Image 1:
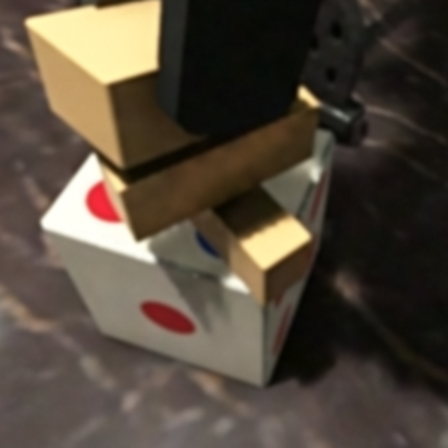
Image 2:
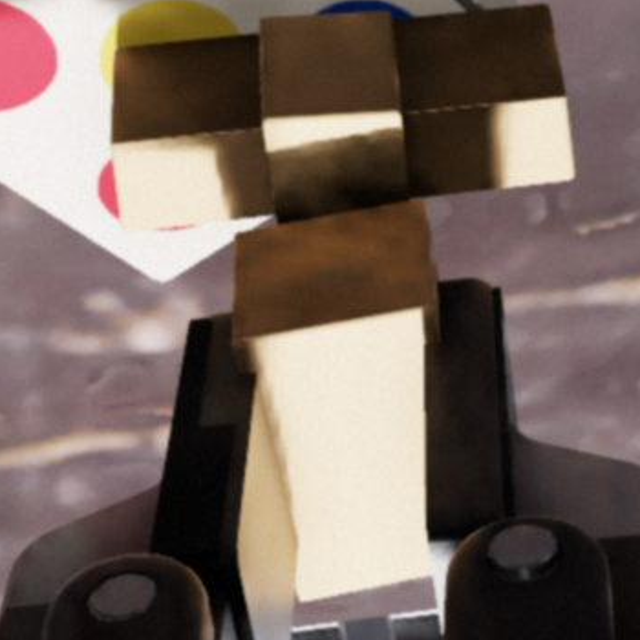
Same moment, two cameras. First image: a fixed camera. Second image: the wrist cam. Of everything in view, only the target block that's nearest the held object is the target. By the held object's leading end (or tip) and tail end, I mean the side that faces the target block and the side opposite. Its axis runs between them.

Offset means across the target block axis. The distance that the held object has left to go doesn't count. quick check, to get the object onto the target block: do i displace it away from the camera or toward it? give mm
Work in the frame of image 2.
toward the camera, 5 mm
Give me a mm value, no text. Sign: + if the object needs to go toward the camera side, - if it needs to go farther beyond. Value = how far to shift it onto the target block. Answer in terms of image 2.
5
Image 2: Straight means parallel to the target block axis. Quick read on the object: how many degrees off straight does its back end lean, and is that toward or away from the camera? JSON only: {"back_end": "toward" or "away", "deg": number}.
{"back_end": "toward", "deg": 5}
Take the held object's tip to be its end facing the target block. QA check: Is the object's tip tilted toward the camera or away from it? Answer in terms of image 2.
The tip is tilted 5° away from the camera.
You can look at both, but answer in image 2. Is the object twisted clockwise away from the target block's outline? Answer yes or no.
No
